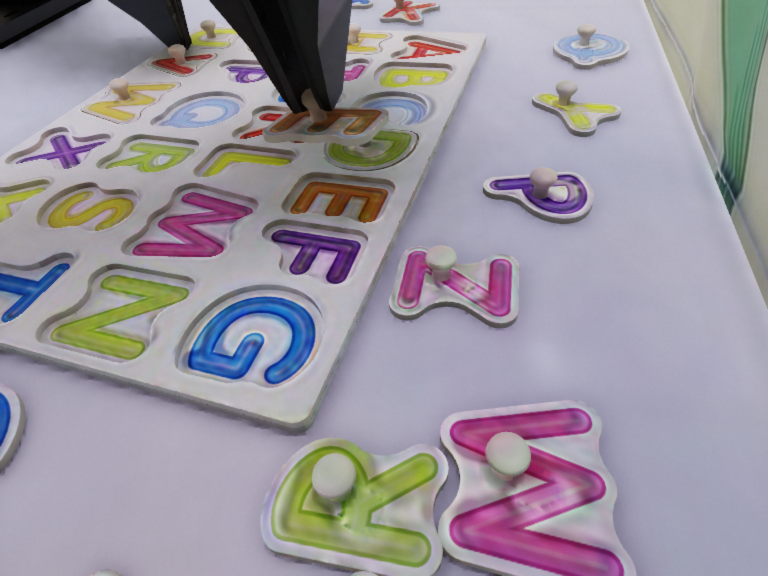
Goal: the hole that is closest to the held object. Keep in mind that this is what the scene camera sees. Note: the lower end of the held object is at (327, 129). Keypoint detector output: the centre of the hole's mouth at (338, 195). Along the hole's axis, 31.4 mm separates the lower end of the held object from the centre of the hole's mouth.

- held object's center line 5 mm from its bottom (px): (324, 116)
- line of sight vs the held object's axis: 70 deg
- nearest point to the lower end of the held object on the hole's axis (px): (327, 128)
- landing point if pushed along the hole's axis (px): (338, 195)

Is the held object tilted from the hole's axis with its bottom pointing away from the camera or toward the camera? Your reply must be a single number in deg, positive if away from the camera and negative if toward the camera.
-8

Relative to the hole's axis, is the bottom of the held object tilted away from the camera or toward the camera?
toward

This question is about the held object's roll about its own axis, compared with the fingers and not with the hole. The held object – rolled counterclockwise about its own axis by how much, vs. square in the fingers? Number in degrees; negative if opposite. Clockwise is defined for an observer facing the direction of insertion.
2

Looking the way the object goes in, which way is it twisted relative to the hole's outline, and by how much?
Clockwise, 4°

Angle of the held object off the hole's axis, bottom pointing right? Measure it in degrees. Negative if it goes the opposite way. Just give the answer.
1

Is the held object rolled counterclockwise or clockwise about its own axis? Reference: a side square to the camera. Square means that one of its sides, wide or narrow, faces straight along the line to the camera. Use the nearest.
clockwise

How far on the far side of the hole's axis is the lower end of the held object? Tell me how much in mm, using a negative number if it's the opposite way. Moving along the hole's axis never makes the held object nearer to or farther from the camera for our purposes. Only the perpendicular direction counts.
0
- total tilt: 8 deg
